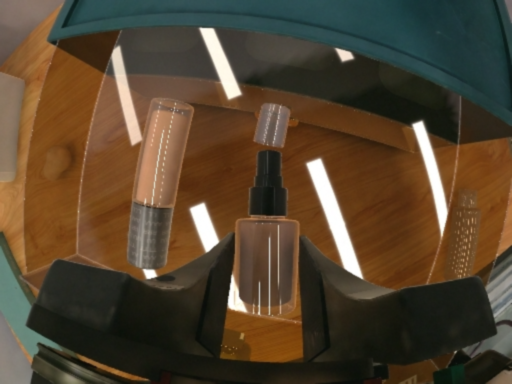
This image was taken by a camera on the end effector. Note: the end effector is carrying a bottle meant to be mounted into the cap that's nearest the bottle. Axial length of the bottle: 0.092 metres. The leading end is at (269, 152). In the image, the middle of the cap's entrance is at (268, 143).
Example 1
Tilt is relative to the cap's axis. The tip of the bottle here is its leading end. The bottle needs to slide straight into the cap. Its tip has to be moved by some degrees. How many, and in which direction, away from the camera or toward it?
10 degrees, toward the camera.

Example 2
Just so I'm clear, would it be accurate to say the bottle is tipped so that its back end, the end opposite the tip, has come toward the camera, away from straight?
Yes

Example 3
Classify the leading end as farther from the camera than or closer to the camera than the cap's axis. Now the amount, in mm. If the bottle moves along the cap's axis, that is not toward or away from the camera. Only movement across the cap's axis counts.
Unclear from this view: somewhere between 16.0 mm closer and 5.0 mm farther. I'd look again from closer, or from another side.
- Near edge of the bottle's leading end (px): (269, 149)
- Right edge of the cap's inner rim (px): (282, 146)
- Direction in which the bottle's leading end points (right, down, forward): [0.03, -0.99, 0.11]
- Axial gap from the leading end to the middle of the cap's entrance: 6.2 mm
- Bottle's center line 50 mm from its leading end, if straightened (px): (252, 233)
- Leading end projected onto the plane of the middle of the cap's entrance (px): (271, 142)
